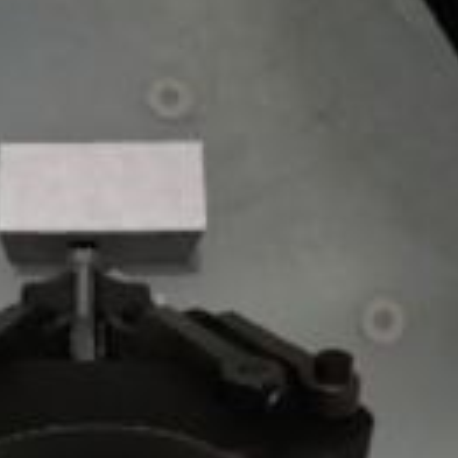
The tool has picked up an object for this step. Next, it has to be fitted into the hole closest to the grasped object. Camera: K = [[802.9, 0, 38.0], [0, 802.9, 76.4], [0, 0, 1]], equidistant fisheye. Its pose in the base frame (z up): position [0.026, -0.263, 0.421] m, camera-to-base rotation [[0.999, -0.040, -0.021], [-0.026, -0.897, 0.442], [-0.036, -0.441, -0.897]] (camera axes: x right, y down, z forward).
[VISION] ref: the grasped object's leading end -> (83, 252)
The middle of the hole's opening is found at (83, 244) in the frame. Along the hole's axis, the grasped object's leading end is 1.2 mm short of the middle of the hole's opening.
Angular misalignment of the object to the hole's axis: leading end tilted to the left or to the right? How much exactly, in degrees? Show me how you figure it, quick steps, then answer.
Leading end at (83, 252)
10 mm back along its center line: (83, 285)
If it were straight, that would be at (83, 285)
The difference has a component of 0.1 px to the left
At about 3.41 px/mm, that's 0.1 / 3.41 = 0.0 mm
Its tail end leans asin(0.0 / 10) = 0° that way
Answer: 0 deg
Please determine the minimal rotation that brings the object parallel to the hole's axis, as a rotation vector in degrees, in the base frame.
[0, 0, 0]
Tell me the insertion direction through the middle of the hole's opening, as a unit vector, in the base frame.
[0.04, 1.00, 0.00]
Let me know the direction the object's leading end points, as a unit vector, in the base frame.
[0.05, 1.00, 0.00]
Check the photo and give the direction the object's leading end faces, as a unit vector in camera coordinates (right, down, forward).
[0.02, -0.90, 0.44]
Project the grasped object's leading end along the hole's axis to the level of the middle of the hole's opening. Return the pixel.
(83, 248)
